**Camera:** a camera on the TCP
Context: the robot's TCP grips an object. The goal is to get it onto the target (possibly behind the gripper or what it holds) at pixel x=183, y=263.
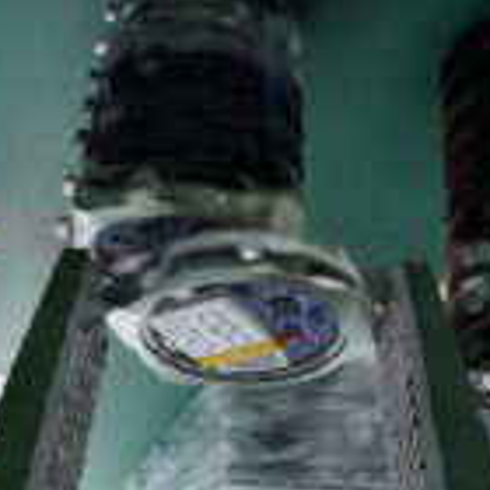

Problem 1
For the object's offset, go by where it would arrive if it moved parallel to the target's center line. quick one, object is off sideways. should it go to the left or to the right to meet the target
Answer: to the left
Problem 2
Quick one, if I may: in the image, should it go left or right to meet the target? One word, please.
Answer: left
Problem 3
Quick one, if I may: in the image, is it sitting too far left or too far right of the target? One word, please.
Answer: right
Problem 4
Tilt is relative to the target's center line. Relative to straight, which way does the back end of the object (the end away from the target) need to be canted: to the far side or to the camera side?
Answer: Far side
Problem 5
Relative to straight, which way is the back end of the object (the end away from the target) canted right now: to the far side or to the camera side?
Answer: Camera side
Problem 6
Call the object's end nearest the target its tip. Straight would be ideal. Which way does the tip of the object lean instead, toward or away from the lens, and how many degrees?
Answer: Away from the lens, 10°
